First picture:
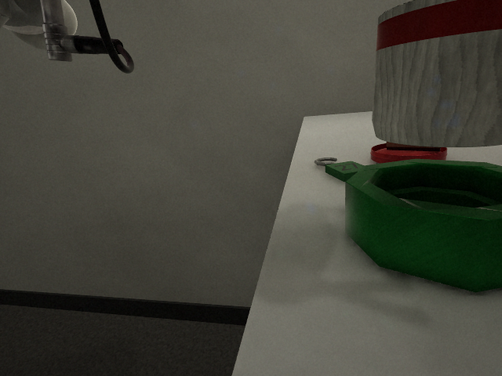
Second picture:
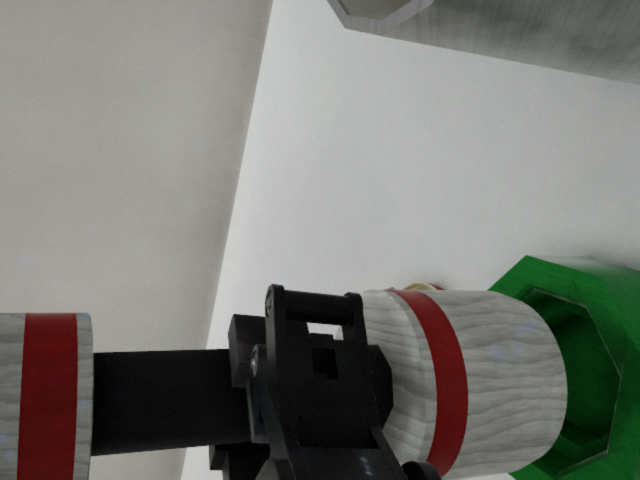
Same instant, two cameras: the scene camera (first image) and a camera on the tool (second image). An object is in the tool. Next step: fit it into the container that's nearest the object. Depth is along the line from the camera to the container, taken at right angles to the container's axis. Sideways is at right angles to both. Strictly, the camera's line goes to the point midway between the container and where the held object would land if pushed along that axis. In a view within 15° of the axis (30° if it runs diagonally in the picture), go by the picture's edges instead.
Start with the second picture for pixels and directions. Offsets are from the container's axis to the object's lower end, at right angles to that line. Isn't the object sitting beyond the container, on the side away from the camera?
No
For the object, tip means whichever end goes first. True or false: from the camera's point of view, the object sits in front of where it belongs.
True
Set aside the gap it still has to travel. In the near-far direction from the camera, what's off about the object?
It's too near the camera.
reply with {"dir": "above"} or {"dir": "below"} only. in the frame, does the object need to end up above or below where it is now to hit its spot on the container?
{"dir": "below"}
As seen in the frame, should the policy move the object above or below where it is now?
Below
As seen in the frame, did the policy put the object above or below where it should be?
Above
